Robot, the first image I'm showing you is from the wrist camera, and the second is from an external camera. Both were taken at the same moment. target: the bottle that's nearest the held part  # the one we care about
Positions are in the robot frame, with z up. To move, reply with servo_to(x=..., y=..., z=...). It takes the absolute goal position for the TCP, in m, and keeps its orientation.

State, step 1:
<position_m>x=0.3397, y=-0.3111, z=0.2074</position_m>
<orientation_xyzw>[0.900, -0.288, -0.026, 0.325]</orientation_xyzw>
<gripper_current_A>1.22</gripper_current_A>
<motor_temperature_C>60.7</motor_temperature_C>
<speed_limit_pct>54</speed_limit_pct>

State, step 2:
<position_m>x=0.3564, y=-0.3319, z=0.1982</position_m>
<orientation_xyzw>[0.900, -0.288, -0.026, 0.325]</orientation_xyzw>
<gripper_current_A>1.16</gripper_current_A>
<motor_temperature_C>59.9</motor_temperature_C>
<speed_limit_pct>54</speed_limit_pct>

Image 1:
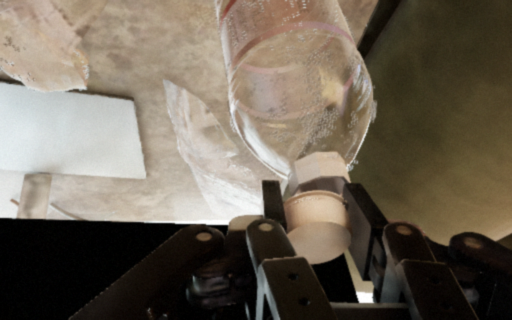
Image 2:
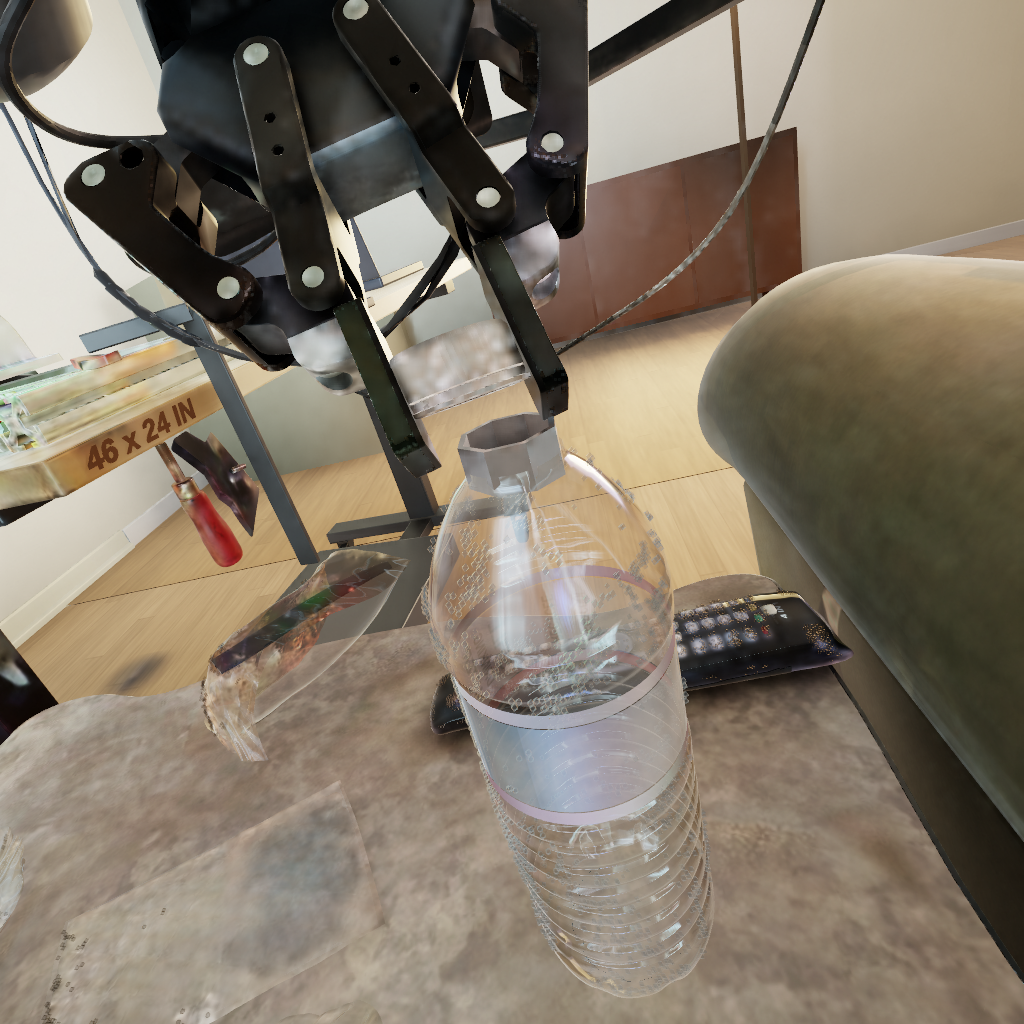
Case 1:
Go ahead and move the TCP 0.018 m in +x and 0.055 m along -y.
servo_to(x=0.3744, y=-0.3869, z=0.1982)

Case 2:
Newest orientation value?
[0.900, -0.288, -0.026, 0.325]

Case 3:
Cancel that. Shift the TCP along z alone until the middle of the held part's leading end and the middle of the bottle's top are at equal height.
servo_to(x=0.3564, y=-0.3319, z=0.1883)
